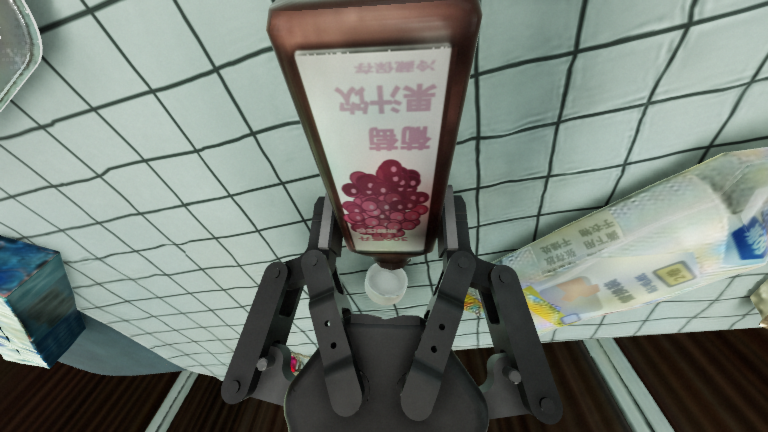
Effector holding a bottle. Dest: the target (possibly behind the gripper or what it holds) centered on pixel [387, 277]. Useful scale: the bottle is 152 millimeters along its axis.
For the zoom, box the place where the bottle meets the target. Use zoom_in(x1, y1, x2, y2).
zoom_in(260, 80, 520, 340)
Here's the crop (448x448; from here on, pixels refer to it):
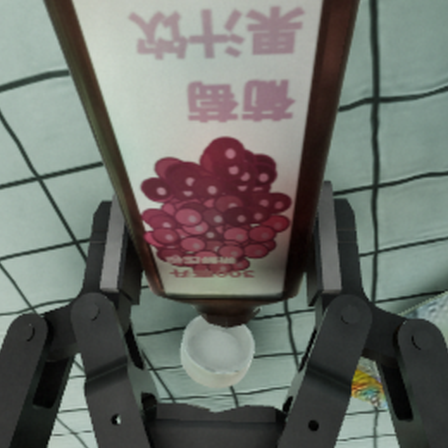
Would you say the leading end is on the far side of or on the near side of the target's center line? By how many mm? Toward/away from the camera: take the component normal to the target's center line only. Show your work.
Leading end at [228, 295], target at [219, 341]
Gap along the axis ≈ 39.0 mm
Pushed straight in, it lands at [214, 346]
Its miss has a component of 6.3 px to the near side
Scale that way ≈ 1.63 px/mm
Offset = 6.3 / 1.63 = 3.9 mm
So: near side, 3.9 mm
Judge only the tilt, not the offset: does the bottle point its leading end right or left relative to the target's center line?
right
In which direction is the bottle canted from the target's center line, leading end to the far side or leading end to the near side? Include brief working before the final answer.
Leading end at [228, 295]
50 mm back along its center line: [223, 226]
If it were straight, that would be at [252, 206]
The difference has a component of 21.9 px to the near side
At about 1.65 px/mm, that's 21.9 / 1.65 = 13.3 mm
Its rear end leans asin(13.3 / 50) = 15° that way, so its leading end points to the far side
So: far side
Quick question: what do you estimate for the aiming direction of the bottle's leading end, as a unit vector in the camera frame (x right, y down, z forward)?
[0.06, 0.60, 0.80]
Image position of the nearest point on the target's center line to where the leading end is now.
[233, 290]
